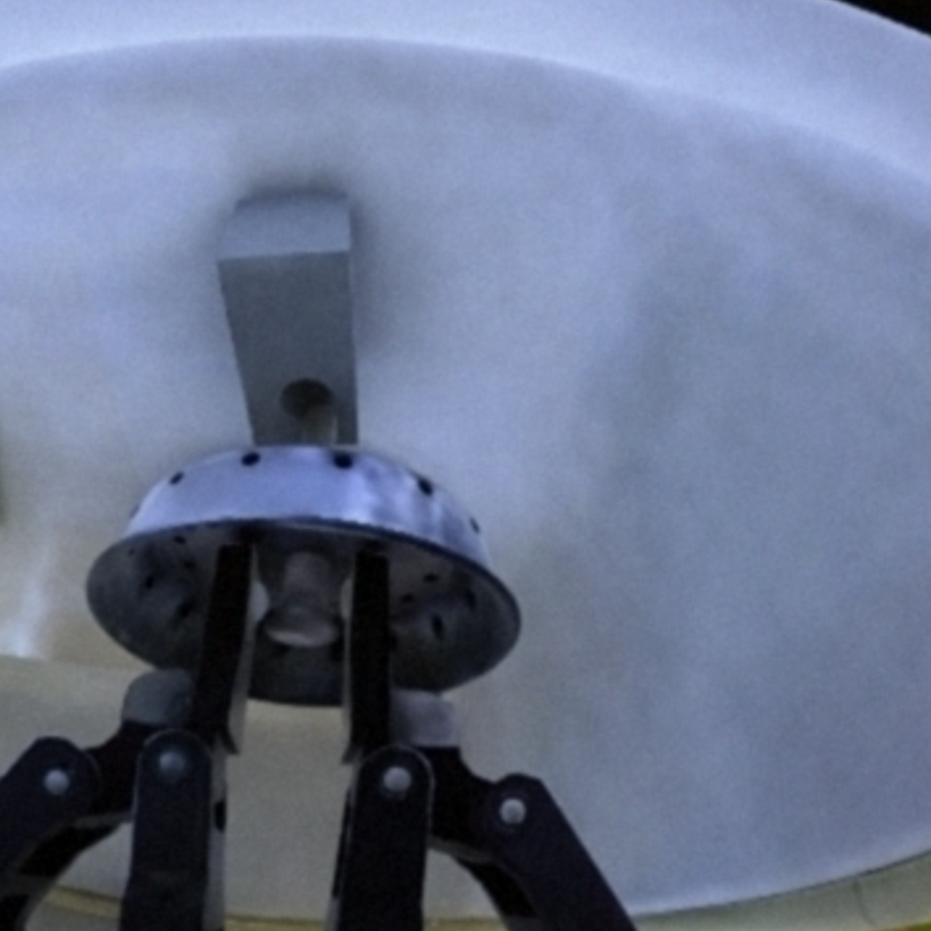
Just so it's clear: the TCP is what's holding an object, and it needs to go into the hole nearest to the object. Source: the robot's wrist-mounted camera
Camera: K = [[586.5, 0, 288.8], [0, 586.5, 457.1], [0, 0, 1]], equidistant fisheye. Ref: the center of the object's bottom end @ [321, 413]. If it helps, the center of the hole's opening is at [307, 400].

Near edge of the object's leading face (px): [322, 402]
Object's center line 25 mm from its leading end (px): [314, 491]
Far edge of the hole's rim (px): [306, 419]
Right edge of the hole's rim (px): [334, 401]
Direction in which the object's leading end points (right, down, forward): [0.10, -0.75, 0.66]
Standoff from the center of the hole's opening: 2 mm
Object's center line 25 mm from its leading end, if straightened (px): [318, 490]
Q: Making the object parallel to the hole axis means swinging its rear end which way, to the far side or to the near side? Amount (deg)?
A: 1 degree to the near side
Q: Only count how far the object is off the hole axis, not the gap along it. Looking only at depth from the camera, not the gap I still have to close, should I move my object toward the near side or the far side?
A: Toward the near side.
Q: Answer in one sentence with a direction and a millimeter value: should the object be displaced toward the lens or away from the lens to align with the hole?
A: It should be displaced 2 mm toward the lens.
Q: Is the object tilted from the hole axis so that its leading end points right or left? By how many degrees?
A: 2 degrees right
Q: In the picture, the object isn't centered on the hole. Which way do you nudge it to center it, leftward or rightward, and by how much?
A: Leftward, 4 mm
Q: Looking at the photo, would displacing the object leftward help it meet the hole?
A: Yes
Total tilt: 2 degrees
